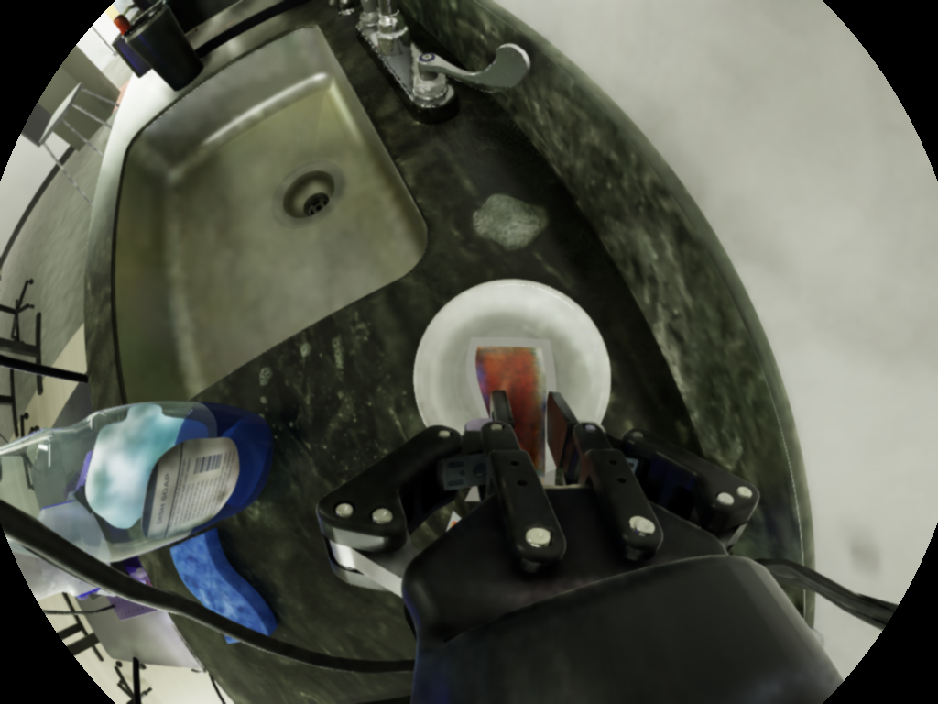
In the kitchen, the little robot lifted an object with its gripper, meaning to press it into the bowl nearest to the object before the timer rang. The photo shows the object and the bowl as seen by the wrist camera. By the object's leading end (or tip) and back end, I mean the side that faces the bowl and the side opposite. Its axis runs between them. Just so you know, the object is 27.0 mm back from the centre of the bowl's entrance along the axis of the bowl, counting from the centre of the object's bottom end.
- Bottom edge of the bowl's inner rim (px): (516, 474)
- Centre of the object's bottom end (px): (507, 421)
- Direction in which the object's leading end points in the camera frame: [-0.02, 0.47, 0.88]
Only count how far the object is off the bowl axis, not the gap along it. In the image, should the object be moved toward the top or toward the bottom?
Top
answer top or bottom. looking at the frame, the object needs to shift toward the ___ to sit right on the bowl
top
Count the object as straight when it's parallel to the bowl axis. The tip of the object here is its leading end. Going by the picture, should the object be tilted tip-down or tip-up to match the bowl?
tip-up
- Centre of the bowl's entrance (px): (516, 376)
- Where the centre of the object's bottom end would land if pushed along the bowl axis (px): (501, 419)
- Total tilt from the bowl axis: 19.6 deg
